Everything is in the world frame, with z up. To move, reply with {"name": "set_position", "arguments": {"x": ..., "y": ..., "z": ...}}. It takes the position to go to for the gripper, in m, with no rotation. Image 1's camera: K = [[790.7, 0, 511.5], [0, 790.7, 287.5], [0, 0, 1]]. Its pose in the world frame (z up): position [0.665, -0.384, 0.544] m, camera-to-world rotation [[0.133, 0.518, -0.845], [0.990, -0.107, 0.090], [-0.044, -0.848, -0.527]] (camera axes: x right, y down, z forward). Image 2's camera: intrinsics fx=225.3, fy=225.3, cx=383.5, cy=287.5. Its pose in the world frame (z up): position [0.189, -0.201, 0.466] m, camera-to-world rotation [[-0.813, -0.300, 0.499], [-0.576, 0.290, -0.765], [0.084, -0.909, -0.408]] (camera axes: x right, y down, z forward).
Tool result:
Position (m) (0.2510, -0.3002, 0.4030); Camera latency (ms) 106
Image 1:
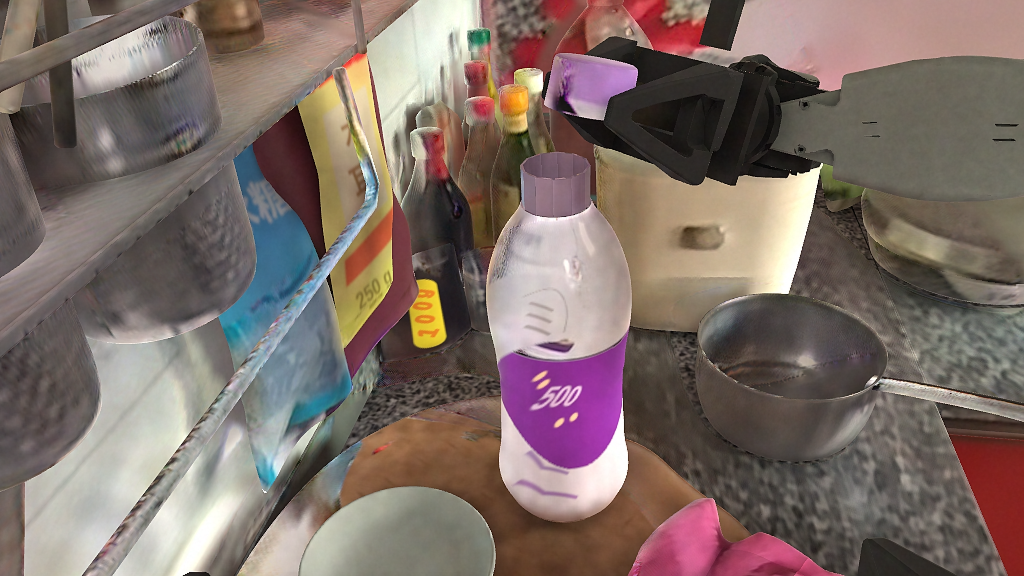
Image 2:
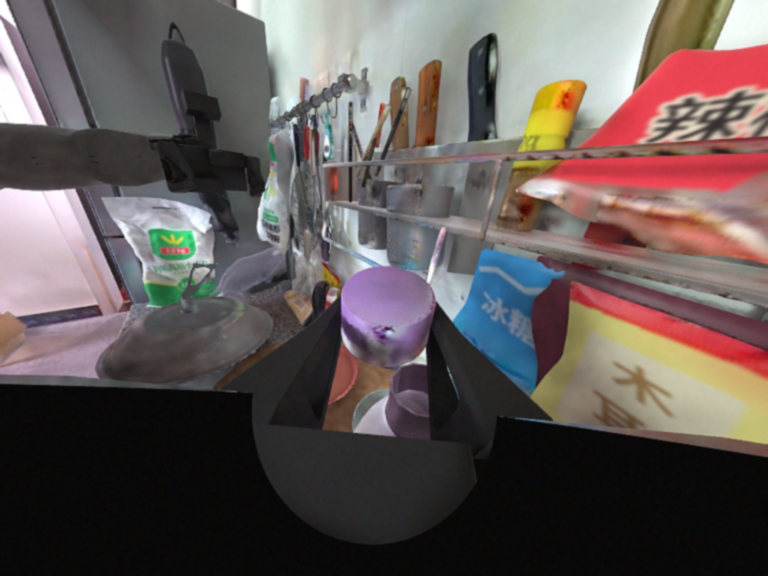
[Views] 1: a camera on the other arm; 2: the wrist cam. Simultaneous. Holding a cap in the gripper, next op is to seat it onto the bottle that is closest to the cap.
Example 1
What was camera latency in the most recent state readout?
106 ms
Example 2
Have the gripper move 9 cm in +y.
{"name": "set_position", "arguments": {"x": 0.2510, "y": -0.2102, "z": 0.4030}}
